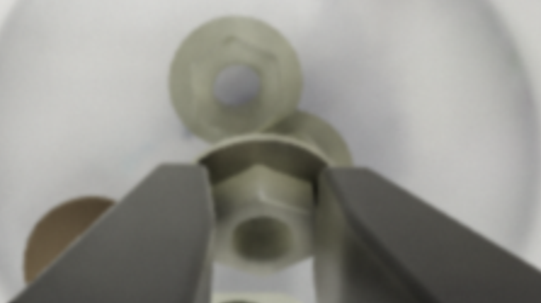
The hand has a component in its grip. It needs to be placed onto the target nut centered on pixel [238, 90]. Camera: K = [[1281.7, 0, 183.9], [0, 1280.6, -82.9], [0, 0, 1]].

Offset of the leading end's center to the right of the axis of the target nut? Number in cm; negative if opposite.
0.05
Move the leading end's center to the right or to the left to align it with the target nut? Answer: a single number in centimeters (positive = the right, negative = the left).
-0.05
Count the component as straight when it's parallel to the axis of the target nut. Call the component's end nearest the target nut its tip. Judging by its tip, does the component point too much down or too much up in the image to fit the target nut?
up
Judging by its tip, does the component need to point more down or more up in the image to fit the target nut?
down
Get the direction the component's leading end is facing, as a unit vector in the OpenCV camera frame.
[-0.01, -0.57, 0.82]
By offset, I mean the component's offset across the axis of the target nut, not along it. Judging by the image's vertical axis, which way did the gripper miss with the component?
Down
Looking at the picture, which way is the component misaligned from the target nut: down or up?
Down
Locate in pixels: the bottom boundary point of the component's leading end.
(255, 246)
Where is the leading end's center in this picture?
(258, 191)
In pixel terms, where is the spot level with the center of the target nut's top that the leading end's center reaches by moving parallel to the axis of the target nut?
(243, 141)
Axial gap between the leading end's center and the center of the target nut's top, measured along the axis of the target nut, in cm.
Can't tell exactly from nearly end-on: about 1.50 to 2.90 cm. A side view would help.
